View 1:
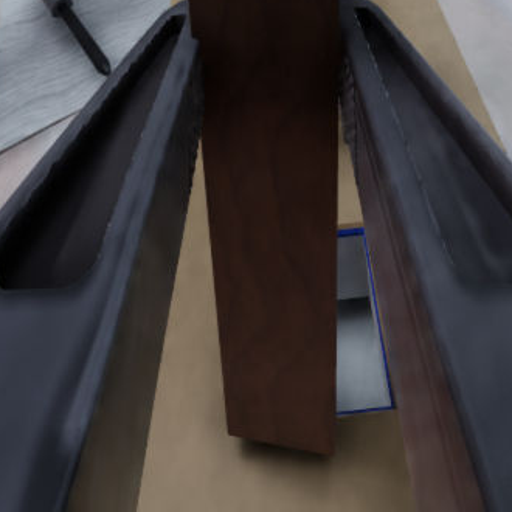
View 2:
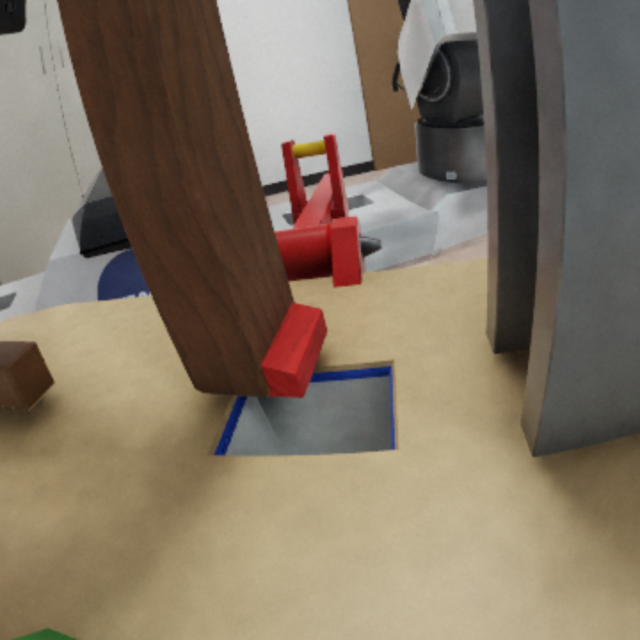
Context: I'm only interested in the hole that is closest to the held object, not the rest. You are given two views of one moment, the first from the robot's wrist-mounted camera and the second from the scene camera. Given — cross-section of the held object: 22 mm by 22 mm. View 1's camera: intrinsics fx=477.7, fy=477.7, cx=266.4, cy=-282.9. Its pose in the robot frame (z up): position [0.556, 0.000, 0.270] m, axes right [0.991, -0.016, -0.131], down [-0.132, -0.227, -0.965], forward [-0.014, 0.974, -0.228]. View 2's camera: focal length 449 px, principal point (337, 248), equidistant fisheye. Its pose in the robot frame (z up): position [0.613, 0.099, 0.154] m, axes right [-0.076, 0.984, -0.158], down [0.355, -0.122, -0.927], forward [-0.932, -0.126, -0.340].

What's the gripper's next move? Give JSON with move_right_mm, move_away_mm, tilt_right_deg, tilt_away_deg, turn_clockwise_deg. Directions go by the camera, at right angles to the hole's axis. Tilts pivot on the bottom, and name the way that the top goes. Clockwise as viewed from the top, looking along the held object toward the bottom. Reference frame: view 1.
{"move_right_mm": 12.2, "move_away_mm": 7.8, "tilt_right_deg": -5, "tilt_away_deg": 2, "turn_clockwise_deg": -8}
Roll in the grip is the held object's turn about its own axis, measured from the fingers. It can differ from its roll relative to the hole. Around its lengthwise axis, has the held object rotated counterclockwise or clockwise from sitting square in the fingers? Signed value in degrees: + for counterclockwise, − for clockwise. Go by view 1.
-7.5
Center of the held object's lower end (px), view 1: (285, 365)
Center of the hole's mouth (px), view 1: (329, 309)
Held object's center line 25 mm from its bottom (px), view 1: (283, 292)
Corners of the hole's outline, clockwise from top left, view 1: (277, 232), (364, 222), (396, 408), (283, 421)
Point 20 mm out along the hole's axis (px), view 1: (320, 251)
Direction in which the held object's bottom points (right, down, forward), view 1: [0.03, 0.97, 0.26]
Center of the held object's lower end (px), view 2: (266, 362)
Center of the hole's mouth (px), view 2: (307, 406)
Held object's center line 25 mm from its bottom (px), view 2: (228, 253)
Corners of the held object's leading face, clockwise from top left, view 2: (238, 331), (329, 329), (303, 401), (199, 396)
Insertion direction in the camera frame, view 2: [0.16, 0.93, 0.34]
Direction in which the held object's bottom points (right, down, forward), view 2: [0.19, 0.88, 0.43]
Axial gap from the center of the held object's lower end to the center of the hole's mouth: 3.1 mm
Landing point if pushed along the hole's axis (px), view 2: (270, 374)
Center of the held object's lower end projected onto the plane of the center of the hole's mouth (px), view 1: (287, 374)
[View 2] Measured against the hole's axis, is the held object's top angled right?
No
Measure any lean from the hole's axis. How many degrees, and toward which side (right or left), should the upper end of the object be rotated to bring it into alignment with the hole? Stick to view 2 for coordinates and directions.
3.4° to the right
